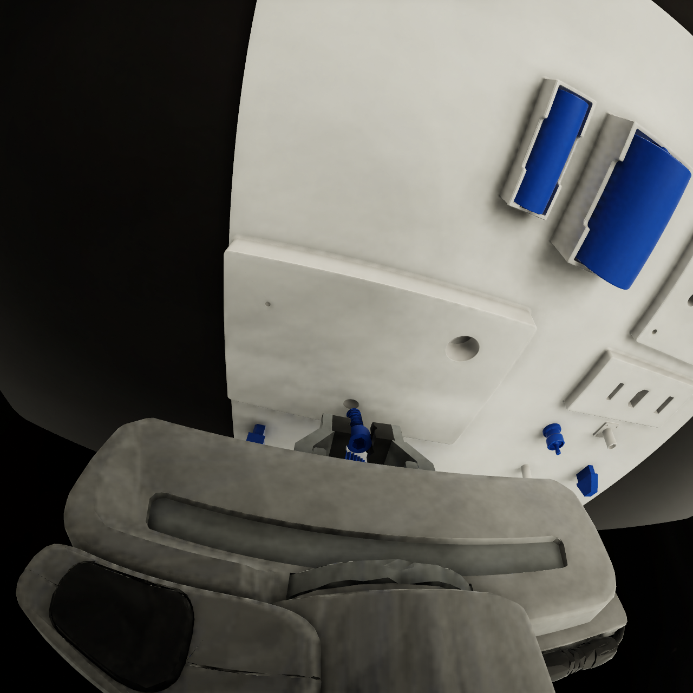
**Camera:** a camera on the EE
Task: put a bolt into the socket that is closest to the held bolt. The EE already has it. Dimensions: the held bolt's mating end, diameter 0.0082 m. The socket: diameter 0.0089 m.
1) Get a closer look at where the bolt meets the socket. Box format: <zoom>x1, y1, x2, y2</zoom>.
<zoom>310, 380, 410, 480</zoom>
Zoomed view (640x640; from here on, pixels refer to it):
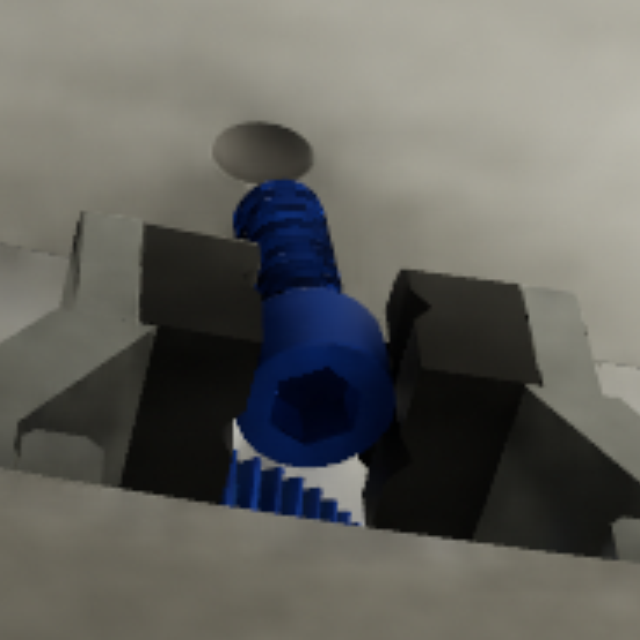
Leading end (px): (278, 218)
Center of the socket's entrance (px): (262, 155)
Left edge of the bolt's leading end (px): (232, 217)
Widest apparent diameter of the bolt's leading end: 92 px
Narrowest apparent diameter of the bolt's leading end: 76 px
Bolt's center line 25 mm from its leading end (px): (312, 386)
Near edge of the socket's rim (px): (265, 124)
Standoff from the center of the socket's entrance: 6 mm
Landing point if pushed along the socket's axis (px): (285, 162)
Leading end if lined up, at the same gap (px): (255, 212)
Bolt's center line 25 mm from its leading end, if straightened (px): (252, 456)

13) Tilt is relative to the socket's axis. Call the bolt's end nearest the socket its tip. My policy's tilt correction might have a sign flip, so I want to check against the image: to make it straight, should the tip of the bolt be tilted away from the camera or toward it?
The tip should be tilted toward the camera.

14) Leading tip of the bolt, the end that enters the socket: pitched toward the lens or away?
Away

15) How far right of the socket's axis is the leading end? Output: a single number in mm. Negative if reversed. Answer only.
2

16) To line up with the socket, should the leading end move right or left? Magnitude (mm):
Left, 2 mm

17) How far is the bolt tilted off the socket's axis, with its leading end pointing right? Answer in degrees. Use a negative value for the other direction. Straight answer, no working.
-9

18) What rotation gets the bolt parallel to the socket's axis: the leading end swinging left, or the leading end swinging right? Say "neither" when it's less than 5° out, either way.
Right
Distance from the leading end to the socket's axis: 2 mm
